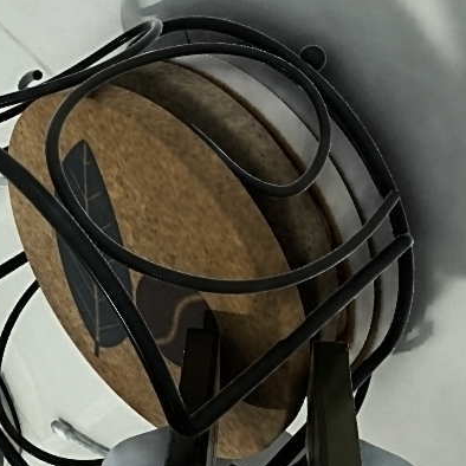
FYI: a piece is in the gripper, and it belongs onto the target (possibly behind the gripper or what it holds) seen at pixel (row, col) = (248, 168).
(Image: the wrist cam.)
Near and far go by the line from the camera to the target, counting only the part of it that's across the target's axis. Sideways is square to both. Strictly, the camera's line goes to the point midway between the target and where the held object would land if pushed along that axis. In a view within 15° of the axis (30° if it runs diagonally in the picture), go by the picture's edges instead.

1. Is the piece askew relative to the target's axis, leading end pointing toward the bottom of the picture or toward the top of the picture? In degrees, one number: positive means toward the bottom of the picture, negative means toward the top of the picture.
-0.9

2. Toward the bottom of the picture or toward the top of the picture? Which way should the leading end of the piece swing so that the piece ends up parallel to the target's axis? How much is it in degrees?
0.9° down

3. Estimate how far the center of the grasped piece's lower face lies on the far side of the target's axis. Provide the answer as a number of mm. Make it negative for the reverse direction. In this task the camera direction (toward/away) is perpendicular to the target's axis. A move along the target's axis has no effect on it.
-6

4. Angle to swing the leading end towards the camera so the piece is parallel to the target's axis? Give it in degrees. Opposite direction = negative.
+0.1

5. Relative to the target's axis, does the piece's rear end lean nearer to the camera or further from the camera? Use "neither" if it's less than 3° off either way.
neither
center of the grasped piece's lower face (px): (151, 268)
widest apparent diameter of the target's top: 380 px
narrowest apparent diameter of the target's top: 203 px
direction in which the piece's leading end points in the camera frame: [0.68, -0.40, 0.62]
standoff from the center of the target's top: 11 mm
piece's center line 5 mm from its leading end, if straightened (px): (136, 278)
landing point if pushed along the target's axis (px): (182, 248)
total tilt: 0.9°
